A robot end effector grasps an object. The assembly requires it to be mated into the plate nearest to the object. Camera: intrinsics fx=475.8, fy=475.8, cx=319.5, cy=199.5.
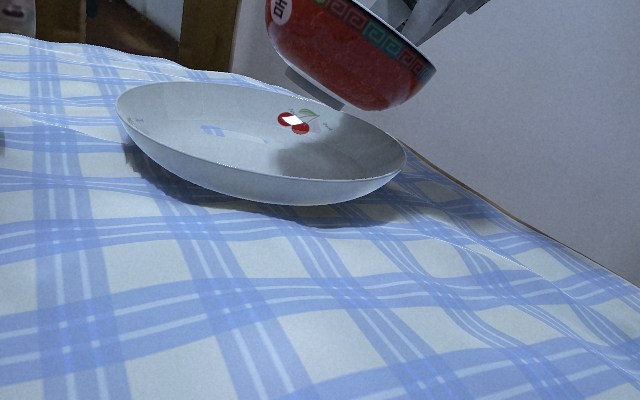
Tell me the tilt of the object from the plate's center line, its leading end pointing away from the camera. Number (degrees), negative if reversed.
-5
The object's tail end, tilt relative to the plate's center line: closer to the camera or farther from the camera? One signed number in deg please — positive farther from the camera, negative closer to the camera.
+5
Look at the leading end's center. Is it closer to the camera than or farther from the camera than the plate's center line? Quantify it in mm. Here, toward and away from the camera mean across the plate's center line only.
Unclear from this view: somewhere between 11.0 mm closer and 0.0 mm. I'd look again from closer, or from another side.
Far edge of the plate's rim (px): (278, 93)
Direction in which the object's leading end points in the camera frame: [-0.56, 0.79, 0.26]
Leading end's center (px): (312, 92)
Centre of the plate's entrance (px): (268, 121)
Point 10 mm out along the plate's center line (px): (271, 106)
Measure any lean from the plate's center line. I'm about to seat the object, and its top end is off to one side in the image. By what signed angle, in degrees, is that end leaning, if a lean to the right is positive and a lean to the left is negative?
22°
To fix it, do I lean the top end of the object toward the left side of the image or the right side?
Left side
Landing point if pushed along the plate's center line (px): (304, 130)
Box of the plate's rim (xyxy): [118, 82, 403, 179]
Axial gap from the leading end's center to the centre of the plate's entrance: 26.0 mm
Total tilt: 22°
